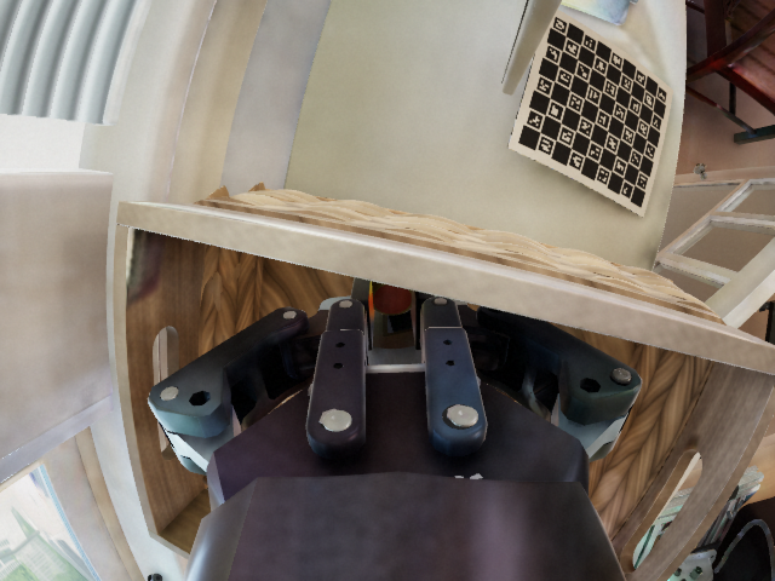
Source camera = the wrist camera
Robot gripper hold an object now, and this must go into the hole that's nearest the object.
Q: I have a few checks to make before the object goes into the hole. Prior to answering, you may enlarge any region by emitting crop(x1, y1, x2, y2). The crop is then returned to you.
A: crop(320, 240, 450, 370)
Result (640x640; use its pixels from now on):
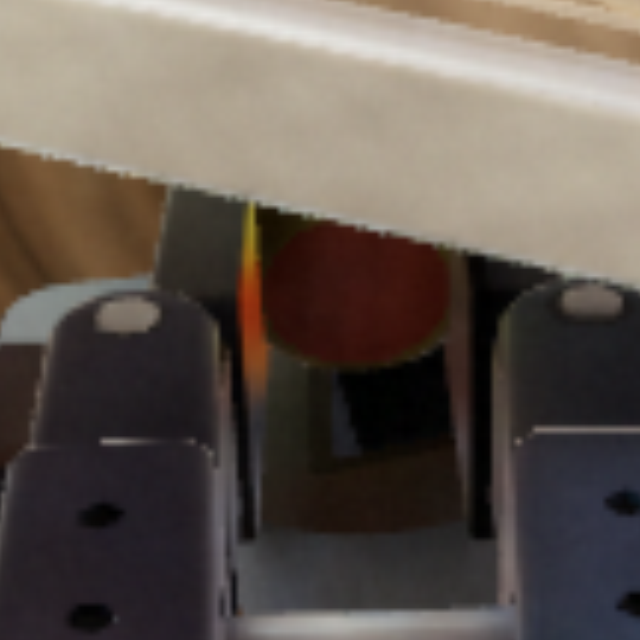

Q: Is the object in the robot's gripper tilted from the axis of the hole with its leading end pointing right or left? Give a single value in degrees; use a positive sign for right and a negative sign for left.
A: -11

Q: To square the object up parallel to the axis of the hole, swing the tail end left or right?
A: left

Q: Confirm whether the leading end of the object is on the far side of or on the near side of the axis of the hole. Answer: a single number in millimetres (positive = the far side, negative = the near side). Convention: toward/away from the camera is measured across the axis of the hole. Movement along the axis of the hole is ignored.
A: 2.3

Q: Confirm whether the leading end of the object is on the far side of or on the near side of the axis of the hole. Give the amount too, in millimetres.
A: far side, 2.3 mm

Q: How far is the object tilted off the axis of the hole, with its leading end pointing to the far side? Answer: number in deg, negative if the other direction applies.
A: 14

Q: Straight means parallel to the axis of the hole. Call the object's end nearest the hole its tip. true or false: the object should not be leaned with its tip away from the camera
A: true

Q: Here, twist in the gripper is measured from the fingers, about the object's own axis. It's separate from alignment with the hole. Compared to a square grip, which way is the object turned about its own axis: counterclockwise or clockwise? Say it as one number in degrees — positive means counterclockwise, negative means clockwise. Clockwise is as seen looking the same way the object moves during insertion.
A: 1

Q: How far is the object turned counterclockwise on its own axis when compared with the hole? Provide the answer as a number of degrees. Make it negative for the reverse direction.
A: -1

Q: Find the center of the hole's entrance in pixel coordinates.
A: [435, 378]

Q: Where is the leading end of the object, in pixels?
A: [355, 307]

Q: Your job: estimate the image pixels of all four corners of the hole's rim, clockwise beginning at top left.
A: [330, 350], [528, 303], [553, 408], [333, 459]

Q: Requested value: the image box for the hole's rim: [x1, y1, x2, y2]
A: [330, 303, 553, 459]

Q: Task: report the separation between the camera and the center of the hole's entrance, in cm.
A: 17.1 cm

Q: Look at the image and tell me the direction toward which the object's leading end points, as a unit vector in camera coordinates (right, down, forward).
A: [0.03, 0.79, 0.62]

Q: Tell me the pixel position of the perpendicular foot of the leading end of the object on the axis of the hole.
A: [415, 301]

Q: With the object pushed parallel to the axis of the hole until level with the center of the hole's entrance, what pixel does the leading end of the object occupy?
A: [376, 382]

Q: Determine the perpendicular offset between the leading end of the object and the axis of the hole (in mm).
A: 6.0 mm
